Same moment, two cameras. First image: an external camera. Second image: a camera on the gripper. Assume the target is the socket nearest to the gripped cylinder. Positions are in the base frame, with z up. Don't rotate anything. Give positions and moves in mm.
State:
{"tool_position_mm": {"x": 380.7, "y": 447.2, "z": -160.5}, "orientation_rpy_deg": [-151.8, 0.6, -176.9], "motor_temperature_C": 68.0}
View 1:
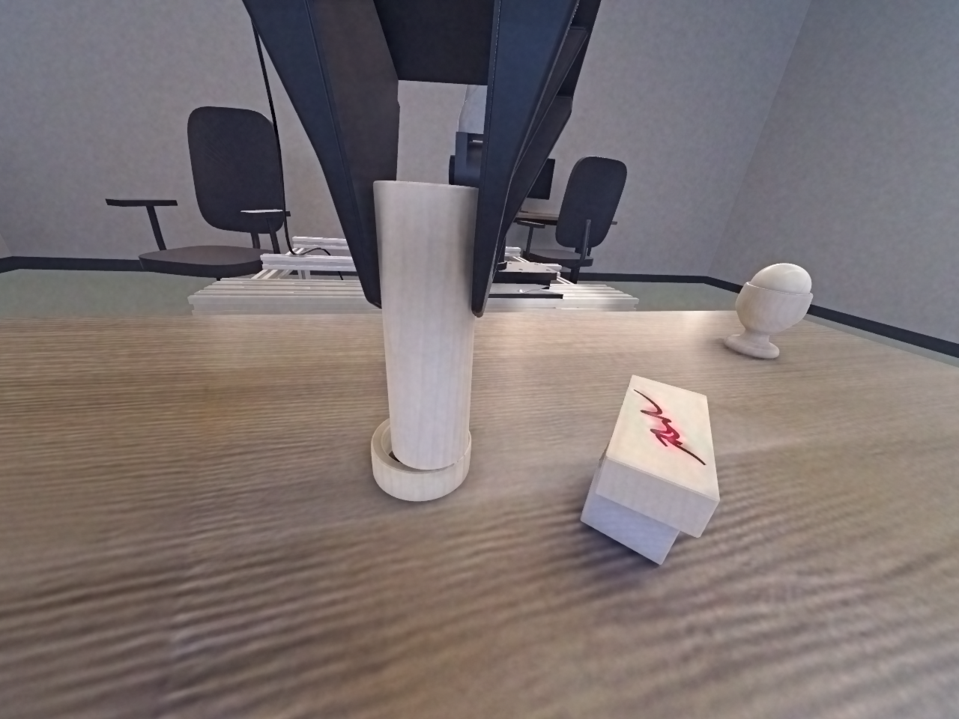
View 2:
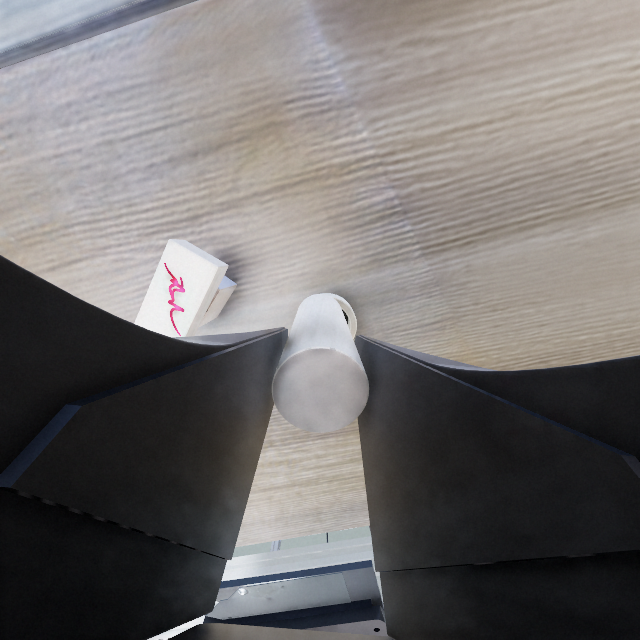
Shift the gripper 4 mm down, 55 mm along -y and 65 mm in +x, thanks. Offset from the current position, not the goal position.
{"x": 65.0, "y": -55.0, "z": -4.0}
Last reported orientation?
[-151.8, 0.6, -176.9]
